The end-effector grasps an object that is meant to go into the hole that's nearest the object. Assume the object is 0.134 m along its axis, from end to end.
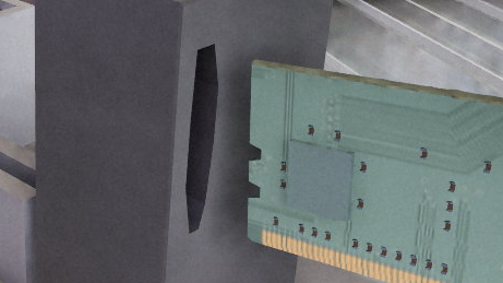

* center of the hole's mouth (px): (201,142)
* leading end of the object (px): (250,153)
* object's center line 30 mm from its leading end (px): (452,200)
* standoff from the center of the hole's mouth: 7.4 mm
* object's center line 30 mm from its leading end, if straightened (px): (432,229)
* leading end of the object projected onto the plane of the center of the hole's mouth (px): (213,137)

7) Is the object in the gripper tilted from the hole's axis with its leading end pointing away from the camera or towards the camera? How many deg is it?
towards, 6.4 degrees

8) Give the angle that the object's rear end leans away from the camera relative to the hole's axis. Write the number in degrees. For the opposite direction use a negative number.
6.4

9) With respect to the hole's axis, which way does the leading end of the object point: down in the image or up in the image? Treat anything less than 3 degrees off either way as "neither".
down

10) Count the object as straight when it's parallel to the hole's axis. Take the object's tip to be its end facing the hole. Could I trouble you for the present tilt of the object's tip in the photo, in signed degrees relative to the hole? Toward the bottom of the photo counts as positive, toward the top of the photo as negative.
+9.0°

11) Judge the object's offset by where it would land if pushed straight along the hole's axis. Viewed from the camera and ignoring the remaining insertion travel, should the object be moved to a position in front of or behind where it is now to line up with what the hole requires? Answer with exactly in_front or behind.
in_front

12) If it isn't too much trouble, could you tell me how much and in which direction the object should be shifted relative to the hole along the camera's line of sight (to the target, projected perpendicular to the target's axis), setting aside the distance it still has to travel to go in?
2.5 mm toward the camera
